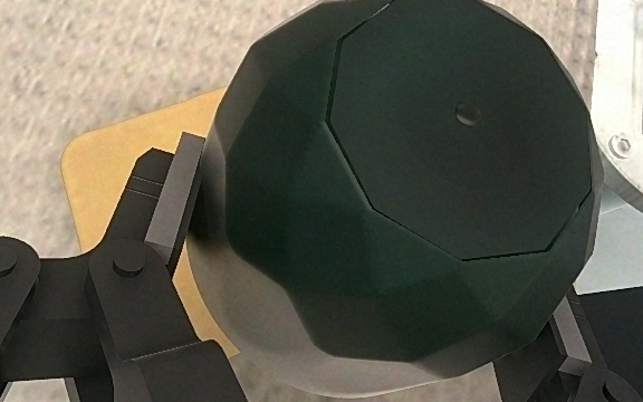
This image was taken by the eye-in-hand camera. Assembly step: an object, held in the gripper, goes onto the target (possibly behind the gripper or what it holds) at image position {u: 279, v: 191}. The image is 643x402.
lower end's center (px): (345, 219)
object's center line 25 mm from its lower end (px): (379, 189)
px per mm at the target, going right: 3.4
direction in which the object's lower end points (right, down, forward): [-0.26, 0.47, 0.84]
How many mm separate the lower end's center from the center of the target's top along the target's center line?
Unclear when looking along the axis: about 32 to 54 mm. A look from the side would settle it.
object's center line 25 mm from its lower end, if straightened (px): (365, 200)
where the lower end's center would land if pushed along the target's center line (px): (325, 240)
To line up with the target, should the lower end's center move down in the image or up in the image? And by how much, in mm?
14 mm up
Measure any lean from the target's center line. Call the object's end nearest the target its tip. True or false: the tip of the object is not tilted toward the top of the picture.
True
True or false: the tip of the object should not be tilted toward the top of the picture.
False
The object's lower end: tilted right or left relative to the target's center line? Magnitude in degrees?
8° left
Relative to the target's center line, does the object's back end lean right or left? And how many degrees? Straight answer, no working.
8° right
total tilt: 9°
